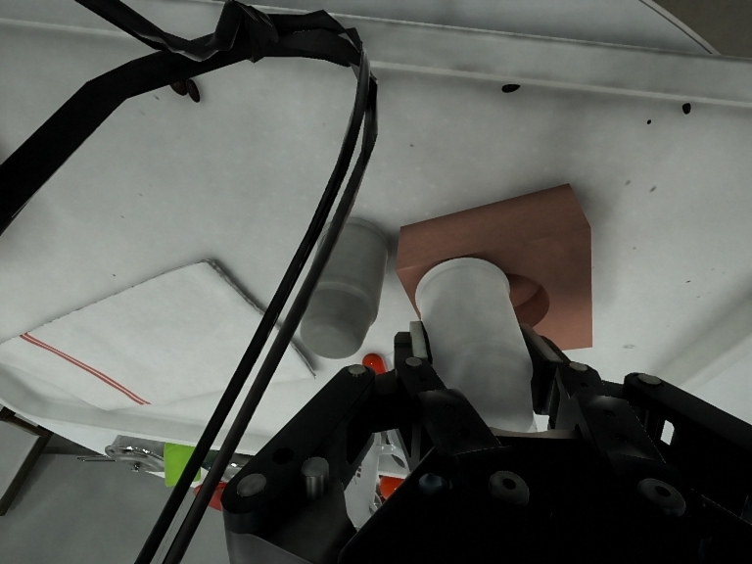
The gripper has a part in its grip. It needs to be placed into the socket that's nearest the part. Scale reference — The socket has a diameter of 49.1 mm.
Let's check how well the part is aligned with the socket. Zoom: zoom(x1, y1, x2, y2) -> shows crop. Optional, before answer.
zoom(330, 160, 660, 490)
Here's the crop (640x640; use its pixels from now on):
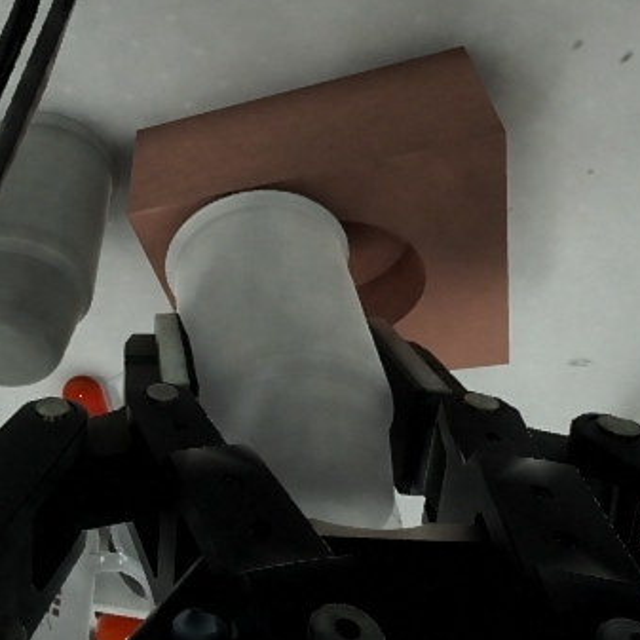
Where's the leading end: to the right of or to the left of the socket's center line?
left
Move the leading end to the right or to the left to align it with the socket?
right
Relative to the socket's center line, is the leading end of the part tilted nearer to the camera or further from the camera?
further
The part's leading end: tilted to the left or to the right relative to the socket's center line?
left
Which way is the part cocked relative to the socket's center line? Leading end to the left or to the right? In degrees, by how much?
left, 6°
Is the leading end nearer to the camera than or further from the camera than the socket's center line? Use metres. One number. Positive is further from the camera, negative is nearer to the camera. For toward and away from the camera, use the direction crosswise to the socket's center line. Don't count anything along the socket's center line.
-0.017
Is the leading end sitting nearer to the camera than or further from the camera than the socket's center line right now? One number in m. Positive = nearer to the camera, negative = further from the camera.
+0.017
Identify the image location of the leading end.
(254, 259)
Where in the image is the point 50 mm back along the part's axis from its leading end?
(288, 423)
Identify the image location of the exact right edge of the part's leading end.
(344, 245)
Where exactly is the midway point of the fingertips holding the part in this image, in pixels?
(261, 353)
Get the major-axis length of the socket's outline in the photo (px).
195 px
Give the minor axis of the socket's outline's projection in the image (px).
122 px
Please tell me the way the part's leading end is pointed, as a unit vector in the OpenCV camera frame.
[0.05, -0.62, 0.79]
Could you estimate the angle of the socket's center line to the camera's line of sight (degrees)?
49°
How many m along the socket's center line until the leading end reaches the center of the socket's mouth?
0.004 m
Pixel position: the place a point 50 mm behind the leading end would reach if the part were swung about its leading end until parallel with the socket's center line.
(264, 439)
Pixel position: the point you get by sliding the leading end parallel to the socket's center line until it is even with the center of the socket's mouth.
(253, 248)
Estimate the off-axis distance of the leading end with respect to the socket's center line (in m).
0.024 m
